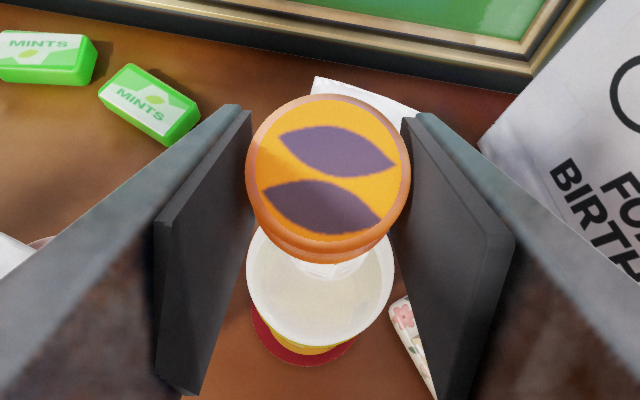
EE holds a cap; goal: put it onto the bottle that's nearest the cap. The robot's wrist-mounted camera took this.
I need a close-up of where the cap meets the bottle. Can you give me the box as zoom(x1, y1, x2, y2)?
zoom(230, 50, 510, 330)
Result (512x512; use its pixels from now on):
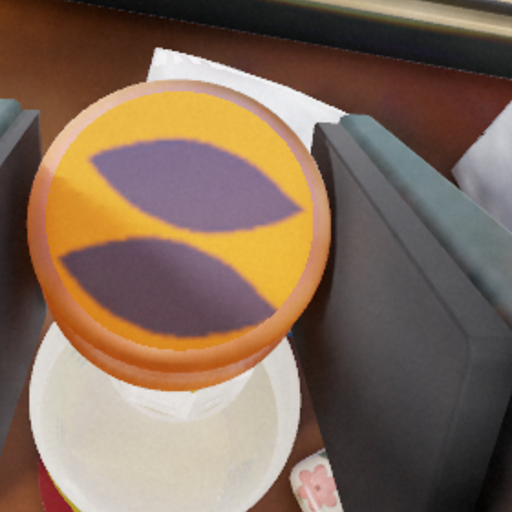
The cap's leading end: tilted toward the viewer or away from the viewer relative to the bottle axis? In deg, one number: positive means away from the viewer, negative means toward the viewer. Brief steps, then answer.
If it were straight, the cap would be seen about 23° from end-on
It's seen about 12° from end-on
Its rear end leans 23 - 12 = 11° toward the viewer, so its leading end points away from the viewer
So: 11
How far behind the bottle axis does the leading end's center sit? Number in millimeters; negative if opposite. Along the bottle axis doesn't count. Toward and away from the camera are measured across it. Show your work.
Leading end at (174, 258), bottle at (187, 317)
Gap along the axis ≈ 30.1 mm
Pushed straight on, it lands at (161, 325)
Its miss has a component of 14.2 px toward the viewer
Scale that way ≈ 5.66 px/mm
Offset = 14.2 / 5.66 = 2.5 mm
So: -2.5
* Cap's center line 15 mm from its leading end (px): (178, 228)
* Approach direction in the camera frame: [-0.06, 0.35, 0.93]
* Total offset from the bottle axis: 4.7 mm
